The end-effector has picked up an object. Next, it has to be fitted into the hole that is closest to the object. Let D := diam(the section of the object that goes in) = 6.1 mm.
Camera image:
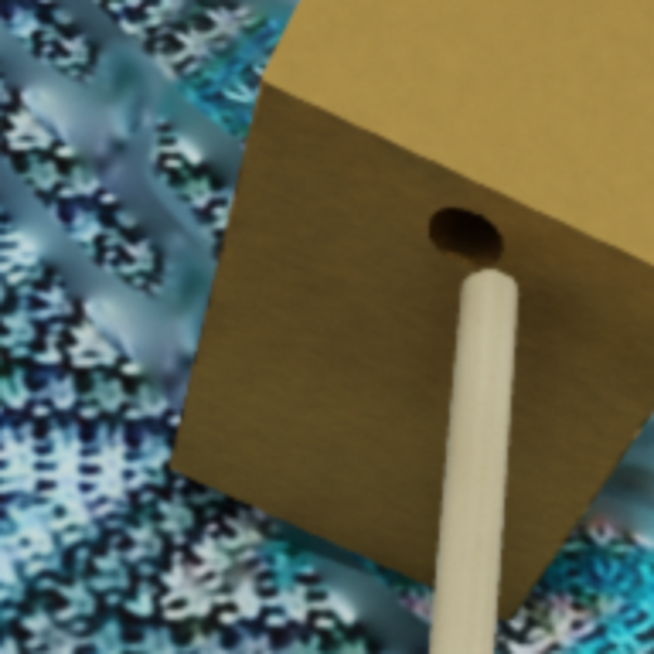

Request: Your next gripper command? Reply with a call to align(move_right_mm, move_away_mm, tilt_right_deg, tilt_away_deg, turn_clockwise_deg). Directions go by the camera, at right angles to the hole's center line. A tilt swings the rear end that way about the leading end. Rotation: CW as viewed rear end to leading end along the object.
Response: align(-4.3, -1.2, -15, 4, 0)
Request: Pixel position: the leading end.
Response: x=490, y=282
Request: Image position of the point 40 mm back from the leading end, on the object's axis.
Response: x=464, y=610
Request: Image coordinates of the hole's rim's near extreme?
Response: x=476, y=212
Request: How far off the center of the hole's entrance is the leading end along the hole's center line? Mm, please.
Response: 3.0 mm
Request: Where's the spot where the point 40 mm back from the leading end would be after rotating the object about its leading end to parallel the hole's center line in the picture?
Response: x=357, y=590
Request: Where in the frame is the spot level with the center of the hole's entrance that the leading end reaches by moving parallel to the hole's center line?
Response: x=499, y=261
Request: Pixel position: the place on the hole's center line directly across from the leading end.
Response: x=456, y=258
